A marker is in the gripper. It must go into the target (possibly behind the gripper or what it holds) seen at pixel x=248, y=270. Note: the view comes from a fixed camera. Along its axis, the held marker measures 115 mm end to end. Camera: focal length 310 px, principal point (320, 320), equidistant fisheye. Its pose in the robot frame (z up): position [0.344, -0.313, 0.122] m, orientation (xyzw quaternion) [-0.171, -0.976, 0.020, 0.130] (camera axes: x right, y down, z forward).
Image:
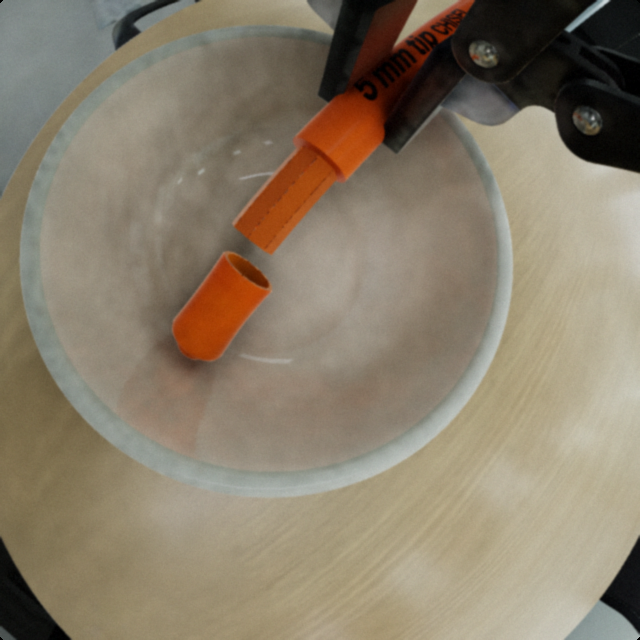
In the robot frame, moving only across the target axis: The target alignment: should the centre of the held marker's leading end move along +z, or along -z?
-z

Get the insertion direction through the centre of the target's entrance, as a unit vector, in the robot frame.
[0.78, 0.45, -0.45]

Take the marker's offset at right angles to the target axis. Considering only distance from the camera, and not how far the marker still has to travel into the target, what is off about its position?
It is too close to the camera

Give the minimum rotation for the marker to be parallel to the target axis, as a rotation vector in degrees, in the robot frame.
[-4, 5, -1]

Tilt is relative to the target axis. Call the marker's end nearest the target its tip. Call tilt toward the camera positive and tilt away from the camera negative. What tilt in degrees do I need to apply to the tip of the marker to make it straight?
-6°

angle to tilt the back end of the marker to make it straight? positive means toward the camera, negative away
+6°
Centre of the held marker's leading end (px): (251, 238)
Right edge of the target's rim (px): (269, 286)
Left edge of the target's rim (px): (228, 254)
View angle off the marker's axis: 86°
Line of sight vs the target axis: 75°
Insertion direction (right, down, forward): [-0.66, 0.71, 0.23]
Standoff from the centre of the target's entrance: 8.4 mm
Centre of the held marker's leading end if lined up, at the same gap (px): (267, 247)
